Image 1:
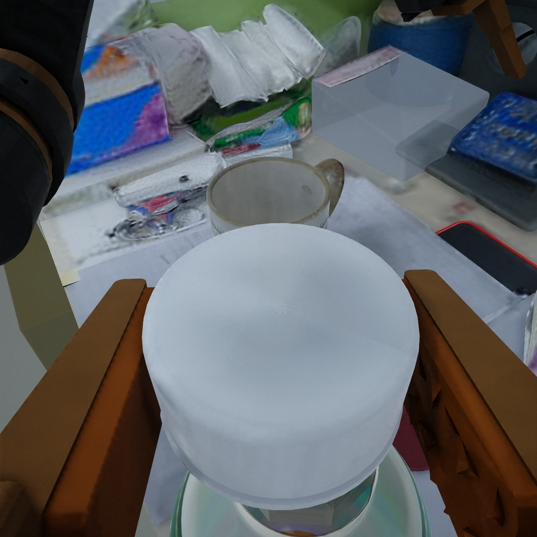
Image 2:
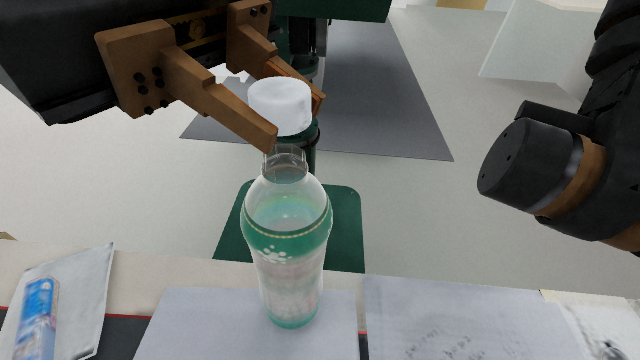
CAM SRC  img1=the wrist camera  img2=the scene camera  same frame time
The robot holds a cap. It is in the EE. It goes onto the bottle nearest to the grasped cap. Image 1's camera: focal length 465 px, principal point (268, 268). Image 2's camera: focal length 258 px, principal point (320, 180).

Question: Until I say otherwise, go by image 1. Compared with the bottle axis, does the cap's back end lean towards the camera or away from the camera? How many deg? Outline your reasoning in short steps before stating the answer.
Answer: If it were straight, the cap would be seen about 31° from end-on
It's seen about 31° from end-on
Its back end leans 31 - 31 = 0°
Answer: 0°
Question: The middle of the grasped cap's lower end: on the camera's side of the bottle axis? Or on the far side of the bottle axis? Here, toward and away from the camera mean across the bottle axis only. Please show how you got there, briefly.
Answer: Image 1: leading end at (280, 385), bottle at (302, 432)
Image 2: leading end at (281, 119), bottle at (284, 156)
Let g be the gap along the axis, d the offset away from image 1's camera, and s the offset to the right in image 1
s ≈ -3.3 mm
In image 1 it looks 5.5 mm out along the axis: 0.44 g + 0.9 d + 0.04 s = 5.5
In image 2 it looks 18.6 mm out along the axis: 0.77 g - 0.45 d - 0.45 s = 18.6
Solving: g = 20.1 mm, d = -3.6 mm
Answer: Camera's side
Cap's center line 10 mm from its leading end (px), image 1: (279, 339)
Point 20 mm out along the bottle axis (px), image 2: (282, 124)
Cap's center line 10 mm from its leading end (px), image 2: (280, 100)
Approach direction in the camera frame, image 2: [-0.05, 0.71, 0.70]
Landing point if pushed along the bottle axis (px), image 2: (283, 150)
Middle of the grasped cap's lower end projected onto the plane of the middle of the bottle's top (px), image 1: (281, 452)
